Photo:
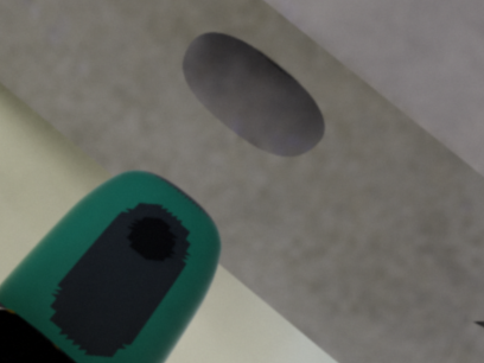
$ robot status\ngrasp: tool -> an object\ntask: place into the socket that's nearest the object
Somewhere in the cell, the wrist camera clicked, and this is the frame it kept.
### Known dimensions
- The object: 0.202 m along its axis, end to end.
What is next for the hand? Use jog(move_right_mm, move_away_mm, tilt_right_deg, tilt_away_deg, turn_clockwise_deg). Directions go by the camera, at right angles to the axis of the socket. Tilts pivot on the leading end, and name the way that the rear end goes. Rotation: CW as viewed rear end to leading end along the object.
jog(-1.9, 2.4, -1, 2, 0)
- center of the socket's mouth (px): (248, 99)
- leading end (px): (180, 198)
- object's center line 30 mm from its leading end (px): (76, 330)
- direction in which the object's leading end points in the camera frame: [0.61, -0.74, 0.27]
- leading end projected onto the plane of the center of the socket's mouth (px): (260, 99)
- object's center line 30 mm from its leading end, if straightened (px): (73, 328)
